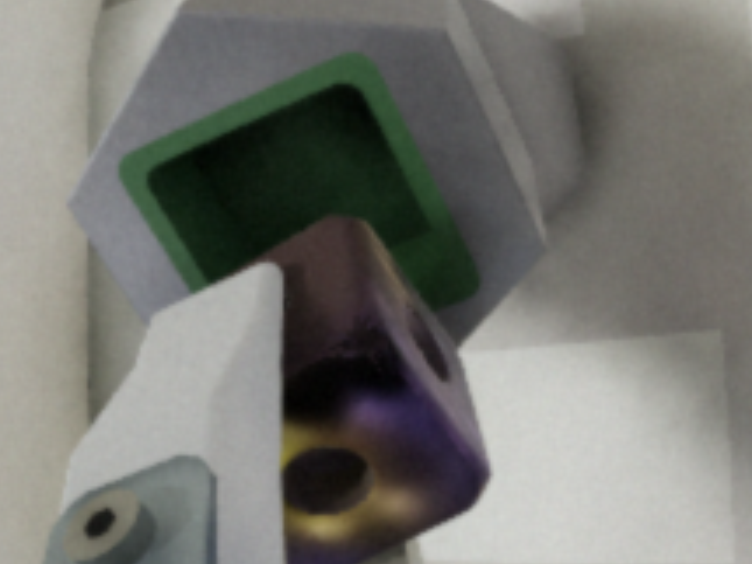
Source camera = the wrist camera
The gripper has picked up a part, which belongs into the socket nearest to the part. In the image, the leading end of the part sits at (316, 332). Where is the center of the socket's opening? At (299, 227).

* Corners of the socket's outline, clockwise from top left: (139, 172), (353, 75), (458, 281), (254, 355)
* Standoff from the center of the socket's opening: 10 mm
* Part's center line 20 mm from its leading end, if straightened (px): (298, 412)
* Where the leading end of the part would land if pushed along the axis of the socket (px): (323, 297)

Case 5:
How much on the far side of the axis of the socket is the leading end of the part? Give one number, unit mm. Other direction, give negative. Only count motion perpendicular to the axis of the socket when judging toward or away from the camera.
12

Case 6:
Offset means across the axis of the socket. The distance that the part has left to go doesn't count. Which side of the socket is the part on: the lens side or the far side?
the far side

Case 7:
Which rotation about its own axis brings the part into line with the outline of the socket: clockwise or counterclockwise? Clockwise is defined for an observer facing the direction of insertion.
Clockwise

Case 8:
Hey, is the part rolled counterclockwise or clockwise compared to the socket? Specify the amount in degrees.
6 degrees counterclockwise

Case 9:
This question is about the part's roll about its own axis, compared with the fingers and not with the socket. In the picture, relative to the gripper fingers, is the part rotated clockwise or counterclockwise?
It's rotated counterclockwise.

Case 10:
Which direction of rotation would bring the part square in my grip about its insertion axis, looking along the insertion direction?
Clockwise

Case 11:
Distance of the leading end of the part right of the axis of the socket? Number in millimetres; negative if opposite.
7

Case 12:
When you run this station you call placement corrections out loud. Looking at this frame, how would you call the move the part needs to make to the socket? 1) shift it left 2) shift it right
1

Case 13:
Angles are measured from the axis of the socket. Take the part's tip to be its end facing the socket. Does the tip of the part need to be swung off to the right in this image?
Yes.

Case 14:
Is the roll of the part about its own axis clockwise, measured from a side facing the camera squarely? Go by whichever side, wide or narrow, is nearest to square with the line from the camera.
No

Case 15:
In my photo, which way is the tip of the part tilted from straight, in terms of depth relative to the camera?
Away from the camera
